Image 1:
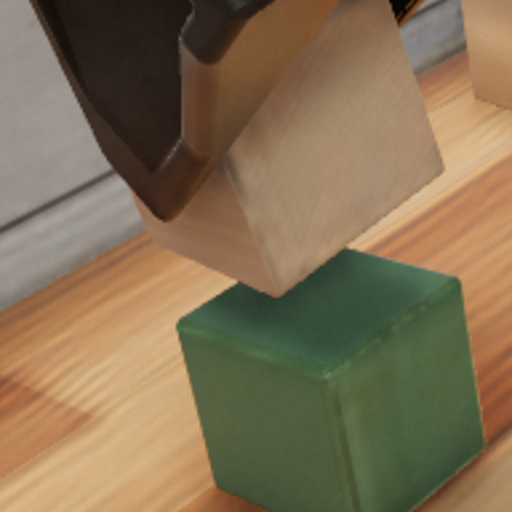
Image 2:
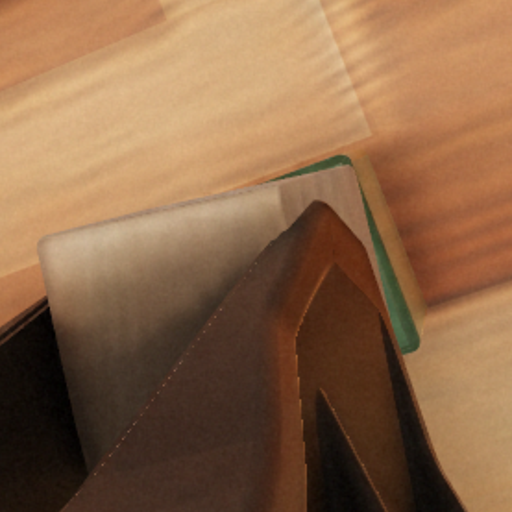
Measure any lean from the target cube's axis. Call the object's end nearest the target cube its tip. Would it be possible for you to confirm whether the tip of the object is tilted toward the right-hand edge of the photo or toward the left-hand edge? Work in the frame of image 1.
It is tilted toward the right-hand edge.
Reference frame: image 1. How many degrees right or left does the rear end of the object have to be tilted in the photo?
8.3° right.
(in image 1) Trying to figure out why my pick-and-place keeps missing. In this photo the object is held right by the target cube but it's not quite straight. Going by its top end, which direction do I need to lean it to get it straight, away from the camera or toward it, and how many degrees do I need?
Away from the camera, 4.8°
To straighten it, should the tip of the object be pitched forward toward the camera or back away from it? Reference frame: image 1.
The tip should be pitched forward toward the camera.
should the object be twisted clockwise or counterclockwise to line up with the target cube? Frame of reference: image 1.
counterclockwise
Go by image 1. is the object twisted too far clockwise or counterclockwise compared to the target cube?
clockwise
